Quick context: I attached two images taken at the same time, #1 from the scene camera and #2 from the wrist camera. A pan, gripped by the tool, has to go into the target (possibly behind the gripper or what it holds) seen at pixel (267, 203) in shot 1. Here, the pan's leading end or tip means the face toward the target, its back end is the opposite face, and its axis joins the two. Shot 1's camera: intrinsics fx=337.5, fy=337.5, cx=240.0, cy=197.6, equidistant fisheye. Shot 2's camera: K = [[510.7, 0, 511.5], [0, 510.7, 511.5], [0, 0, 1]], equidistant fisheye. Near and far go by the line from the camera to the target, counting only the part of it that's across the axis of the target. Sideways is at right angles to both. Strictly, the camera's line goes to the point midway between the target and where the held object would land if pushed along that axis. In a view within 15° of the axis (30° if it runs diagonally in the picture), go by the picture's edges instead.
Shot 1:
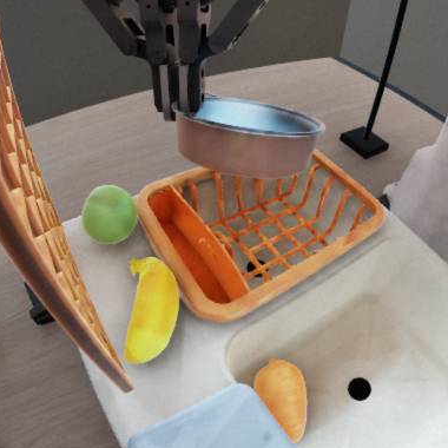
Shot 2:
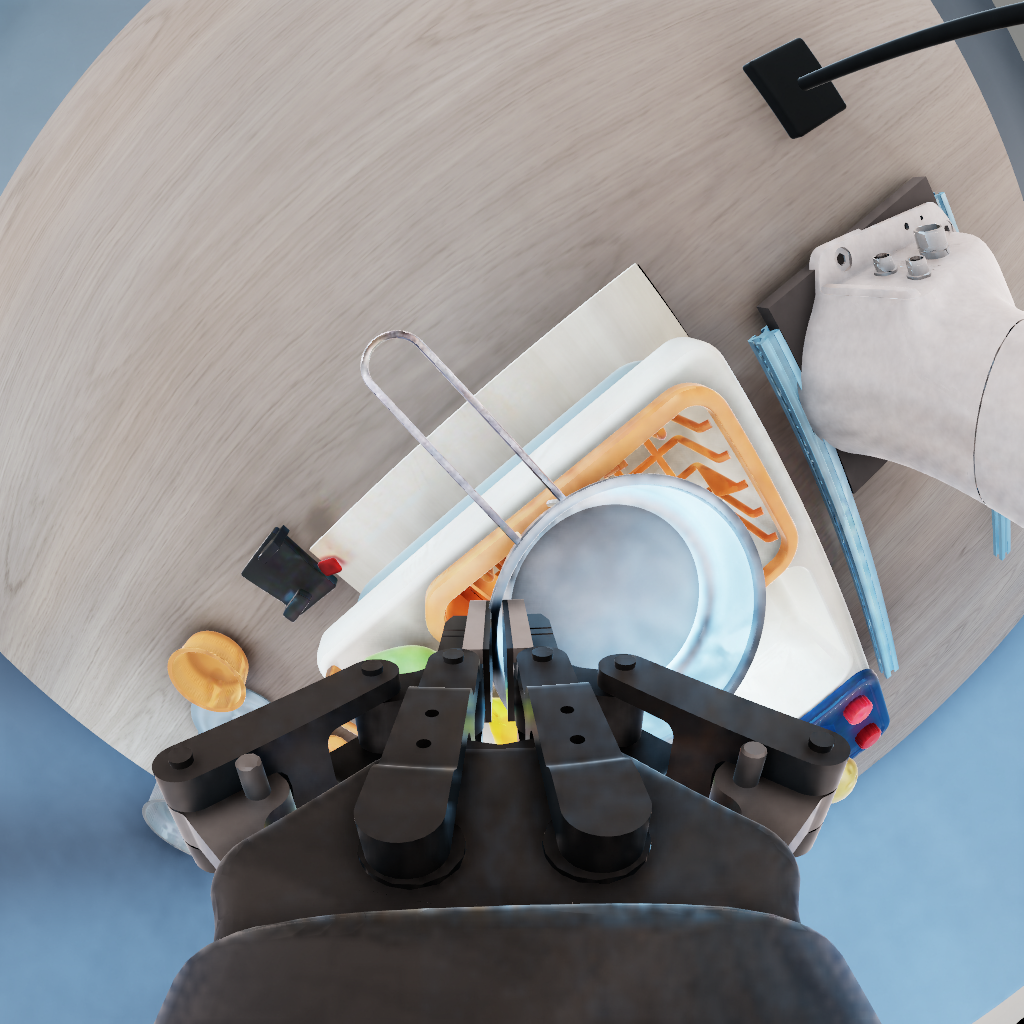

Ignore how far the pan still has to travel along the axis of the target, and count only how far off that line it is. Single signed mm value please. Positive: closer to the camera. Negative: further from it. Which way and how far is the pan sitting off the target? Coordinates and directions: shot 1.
-13
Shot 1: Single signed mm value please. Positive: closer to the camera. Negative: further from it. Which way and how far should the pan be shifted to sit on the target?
13
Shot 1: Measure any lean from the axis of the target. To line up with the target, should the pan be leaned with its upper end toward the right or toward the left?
Its upper end should be leaned toward the left.
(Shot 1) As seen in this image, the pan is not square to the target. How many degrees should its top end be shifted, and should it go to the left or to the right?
3 degrees, to the left
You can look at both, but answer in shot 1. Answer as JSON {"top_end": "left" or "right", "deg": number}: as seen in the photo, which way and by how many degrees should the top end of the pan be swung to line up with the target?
{"top_end": "left", "deg": 3}
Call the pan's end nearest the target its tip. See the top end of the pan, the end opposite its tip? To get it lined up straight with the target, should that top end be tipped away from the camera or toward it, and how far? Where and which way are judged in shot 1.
Toward the camera, 19 degrees.
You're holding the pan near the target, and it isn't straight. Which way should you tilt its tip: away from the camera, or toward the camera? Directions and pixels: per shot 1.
away
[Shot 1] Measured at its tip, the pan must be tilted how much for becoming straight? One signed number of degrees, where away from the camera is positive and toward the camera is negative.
+19°
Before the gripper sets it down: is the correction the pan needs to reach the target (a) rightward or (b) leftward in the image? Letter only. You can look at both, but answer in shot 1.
a
